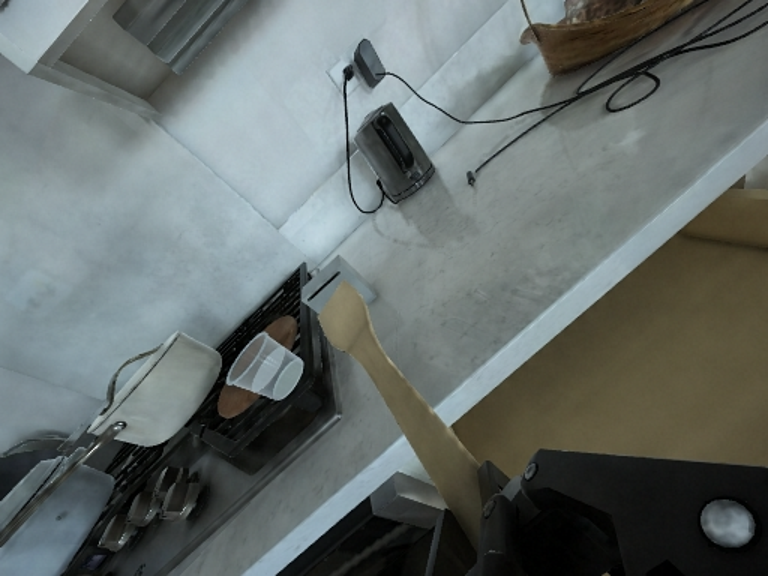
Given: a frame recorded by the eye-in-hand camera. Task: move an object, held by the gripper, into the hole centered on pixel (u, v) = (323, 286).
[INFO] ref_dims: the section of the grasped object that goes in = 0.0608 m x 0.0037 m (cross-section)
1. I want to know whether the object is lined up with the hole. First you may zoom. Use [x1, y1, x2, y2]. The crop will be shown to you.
[250, 256, 570, 576]
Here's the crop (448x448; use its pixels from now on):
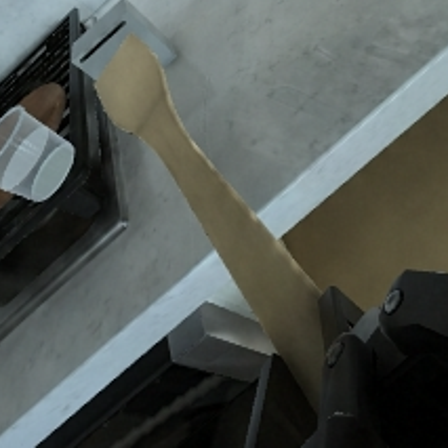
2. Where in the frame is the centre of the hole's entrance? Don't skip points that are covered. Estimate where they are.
(102, 42)
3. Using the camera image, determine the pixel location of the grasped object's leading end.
(112, 58)
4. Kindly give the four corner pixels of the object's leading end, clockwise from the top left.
(128, 32), (131, 34), (97, 83), (94, 82)
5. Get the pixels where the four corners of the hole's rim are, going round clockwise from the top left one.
(81, 58), (120, 22), (123, 25), (84, 60)
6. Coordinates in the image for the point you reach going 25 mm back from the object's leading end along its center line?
(120, 69)
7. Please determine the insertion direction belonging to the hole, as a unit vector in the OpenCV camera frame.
[-0.24, -0.45, 0.86]
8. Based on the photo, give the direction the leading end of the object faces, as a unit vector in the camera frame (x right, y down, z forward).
[-0.45, -0.35, 0.82]
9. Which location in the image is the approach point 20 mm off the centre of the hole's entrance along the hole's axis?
(103, 50)
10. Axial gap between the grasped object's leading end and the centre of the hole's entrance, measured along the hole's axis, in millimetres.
Hard to tell from this far: probably 60 to 101 mm. A closer look would help.
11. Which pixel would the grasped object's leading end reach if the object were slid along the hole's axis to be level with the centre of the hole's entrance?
(108, 23)
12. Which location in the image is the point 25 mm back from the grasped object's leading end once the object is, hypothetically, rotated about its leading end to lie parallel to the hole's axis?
(114, 72)
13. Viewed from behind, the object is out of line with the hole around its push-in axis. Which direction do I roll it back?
Clockwise
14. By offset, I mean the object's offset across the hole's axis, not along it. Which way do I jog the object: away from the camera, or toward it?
away
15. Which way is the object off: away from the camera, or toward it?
toward
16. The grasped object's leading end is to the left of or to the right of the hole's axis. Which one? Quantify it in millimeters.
Can't tell exactly from this view: somewhere between 4 mm right and 14 mm right. A closer look or another angle would help.
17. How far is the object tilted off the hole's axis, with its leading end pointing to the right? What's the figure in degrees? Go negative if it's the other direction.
-13
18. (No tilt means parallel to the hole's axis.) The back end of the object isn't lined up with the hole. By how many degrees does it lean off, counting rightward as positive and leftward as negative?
+13°
